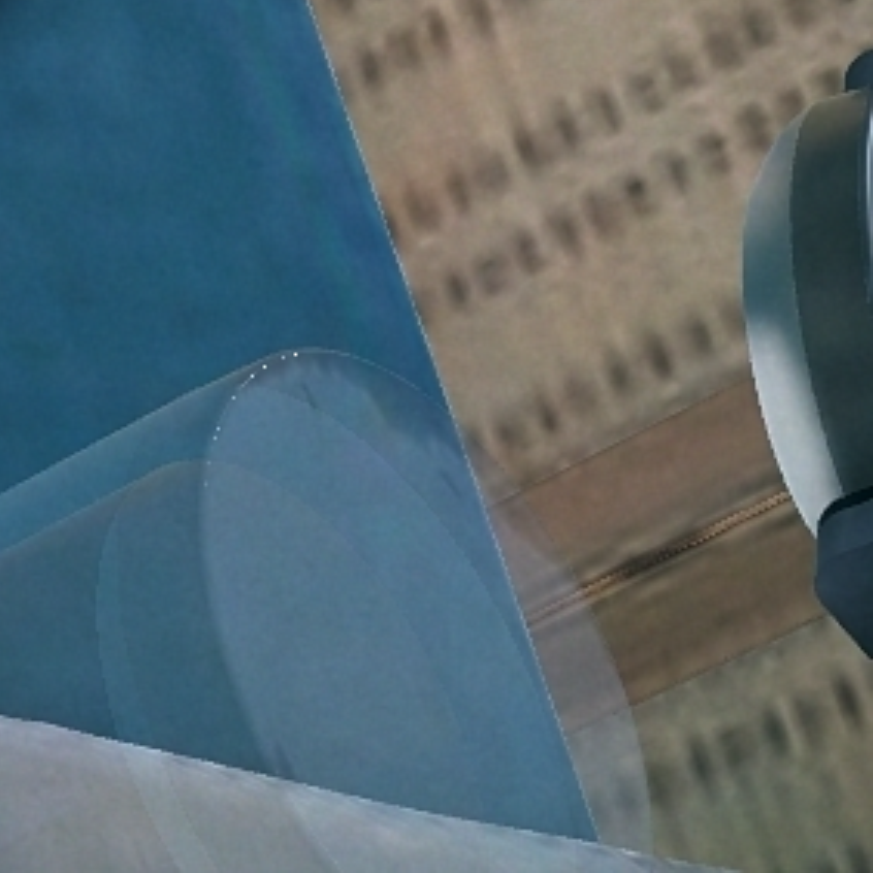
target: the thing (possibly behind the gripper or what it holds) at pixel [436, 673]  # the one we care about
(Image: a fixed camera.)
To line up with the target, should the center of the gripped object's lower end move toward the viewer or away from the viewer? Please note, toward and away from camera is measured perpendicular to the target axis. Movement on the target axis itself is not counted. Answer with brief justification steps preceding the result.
Leading end at [806, 365], target at [436, 673]
Gap along the axis ≈ 39.1 mm
Pushed straight on, it lands at [468, 534]
Its miss has a component of 90.6 px away from the viewer
Scale that way ≈ 5.23 px/mm
Offset = 90.6 / 5.23 = 17.3 mm
=> toward
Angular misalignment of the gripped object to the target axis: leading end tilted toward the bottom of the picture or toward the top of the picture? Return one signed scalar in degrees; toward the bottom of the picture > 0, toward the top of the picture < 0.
-15
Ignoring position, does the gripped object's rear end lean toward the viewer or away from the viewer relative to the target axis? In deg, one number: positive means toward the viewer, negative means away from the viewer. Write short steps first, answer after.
If it were straight, the gripped object would be seen about 66° from end-on
It's seen about 74° from end-on
Its rear end leans 74 - 66 = 8° away from the viewer, so its leading end points toward the viewer
=> -8
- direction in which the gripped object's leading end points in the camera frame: [-0.89, 0.19, 0.40]
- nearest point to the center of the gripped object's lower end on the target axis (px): [784, 505]
